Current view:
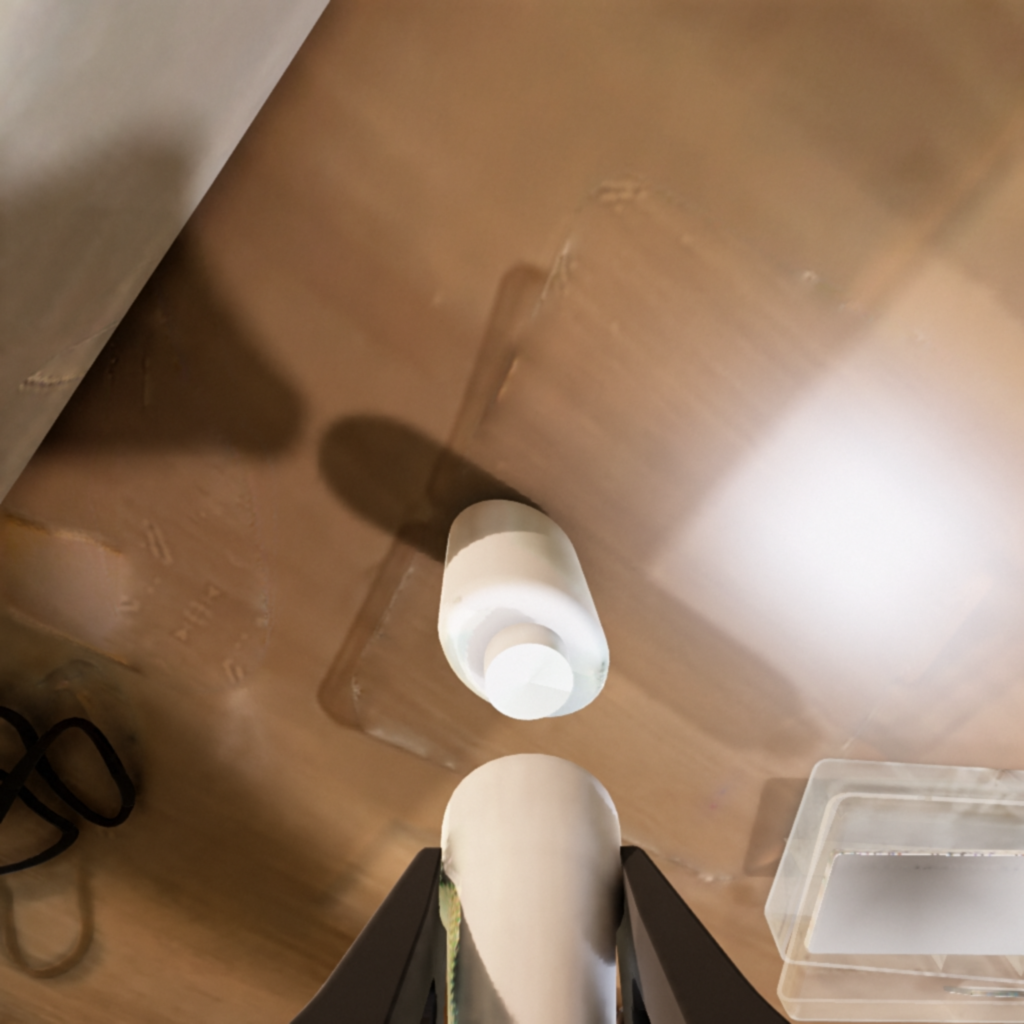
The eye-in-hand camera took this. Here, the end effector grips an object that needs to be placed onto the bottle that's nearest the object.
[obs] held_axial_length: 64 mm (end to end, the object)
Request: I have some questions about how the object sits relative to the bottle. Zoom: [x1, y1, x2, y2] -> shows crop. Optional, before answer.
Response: [280, 534, 770, 1024]
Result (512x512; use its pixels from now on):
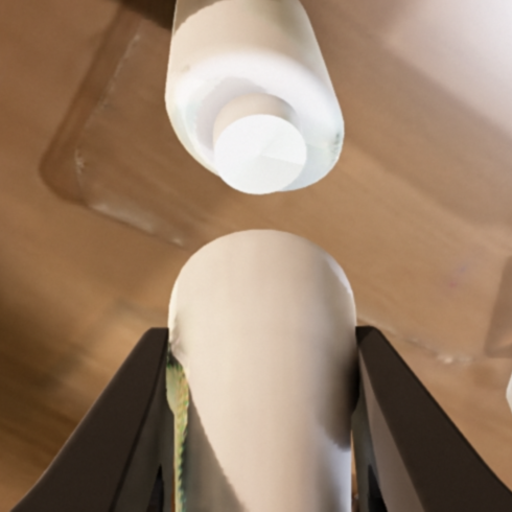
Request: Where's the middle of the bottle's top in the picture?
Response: [260, 155]
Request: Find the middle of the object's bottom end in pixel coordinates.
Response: [262, 301]
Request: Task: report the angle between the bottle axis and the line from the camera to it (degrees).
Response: 32°
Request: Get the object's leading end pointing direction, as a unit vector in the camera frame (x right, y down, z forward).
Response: [0.03, -0.33, 0.94]
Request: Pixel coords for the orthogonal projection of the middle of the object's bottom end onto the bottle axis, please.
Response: [274, 284]
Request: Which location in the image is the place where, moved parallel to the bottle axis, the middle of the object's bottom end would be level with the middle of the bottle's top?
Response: [250, 169]
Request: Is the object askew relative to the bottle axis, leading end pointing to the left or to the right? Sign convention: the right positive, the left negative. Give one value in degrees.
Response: 4
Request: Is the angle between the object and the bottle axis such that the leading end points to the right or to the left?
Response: right
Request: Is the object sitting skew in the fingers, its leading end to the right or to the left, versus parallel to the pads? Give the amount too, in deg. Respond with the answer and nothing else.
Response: right, 1°
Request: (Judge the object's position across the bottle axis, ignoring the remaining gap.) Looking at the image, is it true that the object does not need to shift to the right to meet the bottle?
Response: No
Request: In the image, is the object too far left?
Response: Yes
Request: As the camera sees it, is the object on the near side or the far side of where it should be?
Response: the far side
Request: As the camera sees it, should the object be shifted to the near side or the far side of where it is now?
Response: the near side
